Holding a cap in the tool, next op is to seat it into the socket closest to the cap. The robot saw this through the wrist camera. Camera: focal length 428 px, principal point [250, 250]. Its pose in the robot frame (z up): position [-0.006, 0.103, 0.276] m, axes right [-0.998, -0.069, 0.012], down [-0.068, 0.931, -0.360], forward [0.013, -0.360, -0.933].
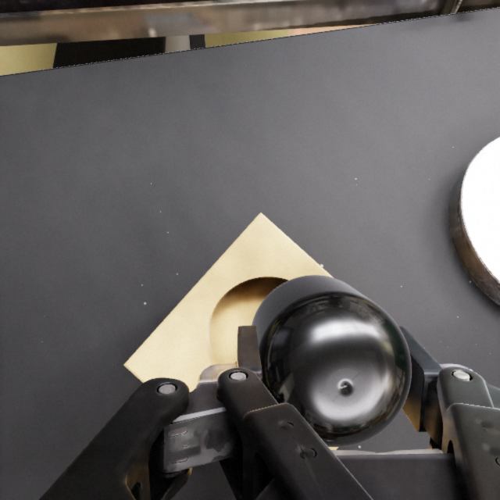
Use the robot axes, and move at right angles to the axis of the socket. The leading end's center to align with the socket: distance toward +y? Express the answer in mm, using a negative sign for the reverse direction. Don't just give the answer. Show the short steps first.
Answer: Move to the right ≈ -18.6 mm, along [-1.00, -0.06, 0.02]
Move toward the bottom of the picture ≈ 2.6 mm, along [-0.07, 0.93, -0.36]
y: -18.6 × -0.06 + 2.6 × 0.93 = 3.5 mm
So: 3.5
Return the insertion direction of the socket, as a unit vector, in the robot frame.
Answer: [0.00, -0.36, -0.93]
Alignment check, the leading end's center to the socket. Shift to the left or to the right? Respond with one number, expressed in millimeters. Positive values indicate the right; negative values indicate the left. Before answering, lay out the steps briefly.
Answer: Leading end at [313, 338], socket at [268, 338]
Gap along the axis ≈ 10.9 mm
Pushed straight in, it lands at [310, 332]
Its miss has a component of 42.1 px to the right
Scale that way ≈ 2.26 px/mm
Offset = 42.1 / 2.26 = 18.6 mm
So: -18.6
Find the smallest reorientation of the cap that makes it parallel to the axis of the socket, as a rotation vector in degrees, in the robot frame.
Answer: [4, 3, -1]
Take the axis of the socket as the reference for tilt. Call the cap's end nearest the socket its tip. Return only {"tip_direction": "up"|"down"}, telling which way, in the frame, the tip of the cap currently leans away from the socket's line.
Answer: {"tip_direction": "up"}
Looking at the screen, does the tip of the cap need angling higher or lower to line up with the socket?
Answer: Lower
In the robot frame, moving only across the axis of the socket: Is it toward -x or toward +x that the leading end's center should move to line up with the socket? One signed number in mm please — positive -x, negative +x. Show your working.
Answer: Move to the right ≈ -18.6 mm, along [-1.00, -0.06, 0.02]
Move toward the bottom of the picture ≈ 2.6 mm, along [-0.07, 0.93, -0.36]
x: -18.6 × -1.0 + 2.6 × -0.07 = 18.4 mm
So: -18.4
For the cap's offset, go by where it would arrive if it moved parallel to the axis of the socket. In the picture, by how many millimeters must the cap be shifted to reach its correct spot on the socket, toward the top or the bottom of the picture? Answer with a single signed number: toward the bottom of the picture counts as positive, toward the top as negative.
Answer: +2.6 mm
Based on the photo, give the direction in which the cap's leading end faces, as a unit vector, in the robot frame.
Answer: [0.05, -0.42, -0.90]
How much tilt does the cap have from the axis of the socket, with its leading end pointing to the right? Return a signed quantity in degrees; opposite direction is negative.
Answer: -3
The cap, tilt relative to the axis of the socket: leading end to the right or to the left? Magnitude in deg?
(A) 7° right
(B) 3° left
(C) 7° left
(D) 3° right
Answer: B
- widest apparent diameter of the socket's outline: 125 px
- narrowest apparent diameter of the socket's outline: 123 px
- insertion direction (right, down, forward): [0.01, 0.00, 1.00]
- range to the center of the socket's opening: 19.4 cm
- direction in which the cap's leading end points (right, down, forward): [-0.03, -0.07, 1.00]
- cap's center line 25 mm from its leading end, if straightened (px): [323, 352]
